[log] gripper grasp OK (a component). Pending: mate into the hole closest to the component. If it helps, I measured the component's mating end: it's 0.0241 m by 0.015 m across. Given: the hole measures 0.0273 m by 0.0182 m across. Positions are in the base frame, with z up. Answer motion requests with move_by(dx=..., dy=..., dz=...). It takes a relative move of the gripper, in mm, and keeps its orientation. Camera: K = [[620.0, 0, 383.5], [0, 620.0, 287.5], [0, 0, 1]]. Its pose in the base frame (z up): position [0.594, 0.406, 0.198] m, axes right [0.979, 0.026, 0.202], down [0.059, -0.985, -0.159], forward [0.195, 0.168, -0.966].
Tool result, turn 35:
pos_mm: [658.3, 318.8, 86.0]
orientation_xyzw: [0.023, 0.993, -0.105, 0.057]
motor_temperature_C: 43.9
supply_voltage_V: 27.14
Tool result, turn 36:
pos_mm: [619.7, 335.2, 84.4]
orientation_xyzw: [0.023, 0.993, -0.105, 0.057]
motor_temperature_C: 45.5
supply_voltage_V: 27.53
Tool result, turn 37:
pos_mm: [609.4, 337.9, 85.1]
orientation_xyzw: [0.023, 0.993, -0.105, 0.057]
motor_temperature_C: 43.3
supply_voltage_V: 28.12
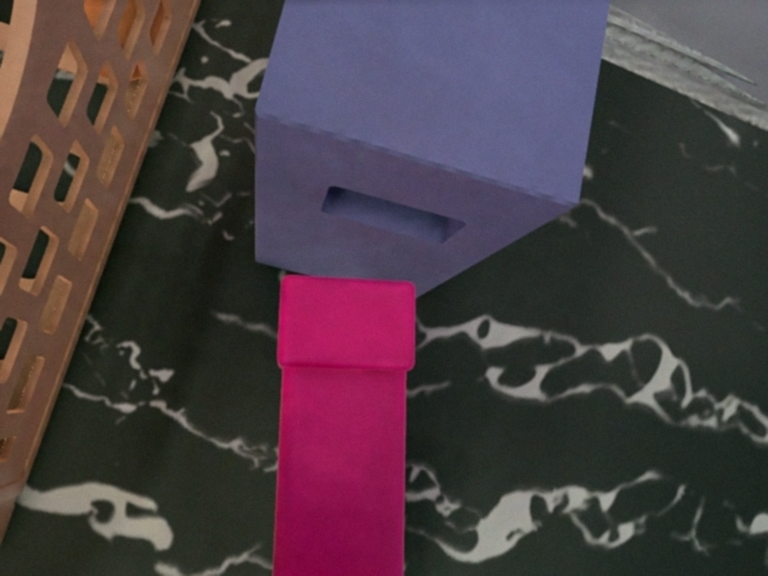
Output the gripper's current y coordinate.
337.9
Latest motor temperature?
43.3 C
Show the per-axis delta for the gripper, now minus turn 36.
[-10.3, 2.7, 0.7]
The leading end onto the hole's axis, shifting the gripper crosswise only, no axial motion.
move_by(dx=6.0, dy=-1.1, dz=-4.4)
